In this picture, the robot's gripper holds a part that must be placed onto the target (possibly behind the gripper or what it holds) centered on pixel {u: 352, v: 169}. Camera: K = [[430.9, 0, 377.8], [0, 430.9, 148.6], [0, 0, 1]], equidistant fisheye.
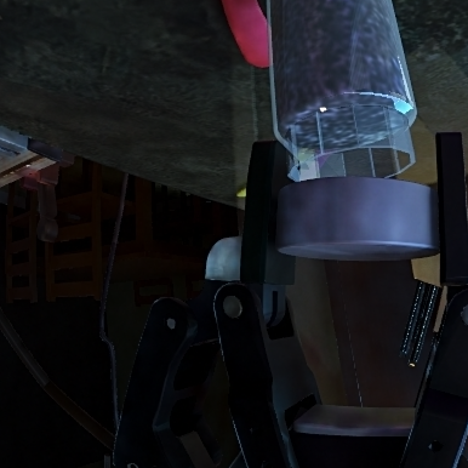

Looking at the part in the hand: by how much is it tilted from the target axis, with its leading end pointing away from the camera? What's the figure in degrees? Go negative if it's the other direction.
0
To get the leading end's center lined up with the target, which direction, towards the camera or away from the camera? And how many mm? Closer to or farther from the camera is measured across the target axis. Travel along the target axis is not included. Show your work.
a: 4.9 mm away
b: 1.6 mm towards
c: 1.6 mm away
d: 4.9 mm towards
Leading end at (359, 198), target at (352, 169)
Gap along the axis ≈ 9.6 mm
Pushed straight on, it lands at (354, 164)
Its miss has a component of 5.2 px towards the camera
Scale that way ≈ 1.07 px/mm
Offset = 5.2 / 1.07 = 4.9 mm
Answer: a
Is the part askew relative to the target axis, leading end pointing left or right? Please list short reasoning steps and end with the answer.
Leading end at (359, 198)
10 mm back along its center line: (358, 235)
If it were straight, that would be at (365, 234)
The difference has a component of 6.5 px left
At about 3.84 px/mm, that's 6.5 / 3.84 = 1.7 mm
Its rear end leans asin(1.7 / 10) = 10° that way, so its leading end points right
Answer: right
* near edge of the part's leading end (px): (356, 175)
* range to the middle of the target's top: 12.2 cm
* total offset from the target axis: 4.9 mm
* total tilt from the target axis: 10°
